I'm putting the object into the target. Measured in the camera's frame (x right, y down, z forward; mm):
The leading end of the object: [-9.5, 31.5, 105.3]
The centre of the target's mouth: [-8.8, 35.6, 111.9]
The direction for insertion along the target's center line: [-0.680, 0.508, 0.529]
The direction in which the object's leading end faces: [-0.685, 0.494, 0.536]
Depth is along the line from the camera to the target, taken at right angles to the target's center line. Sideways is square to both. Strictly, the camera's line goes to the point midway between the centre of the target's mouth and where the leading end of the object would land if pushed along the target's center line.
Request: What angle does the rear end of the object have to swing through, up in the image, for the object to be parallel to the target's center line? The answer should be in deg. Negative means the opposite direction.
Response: 1
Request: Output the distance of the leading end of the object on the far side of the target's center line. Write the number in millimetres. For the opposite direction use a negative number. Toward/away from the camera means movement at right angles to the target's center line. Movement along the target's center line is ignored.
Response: -5.4
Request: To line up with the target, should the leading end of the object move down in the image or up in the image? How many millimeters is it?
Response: Down, 2.3 mm
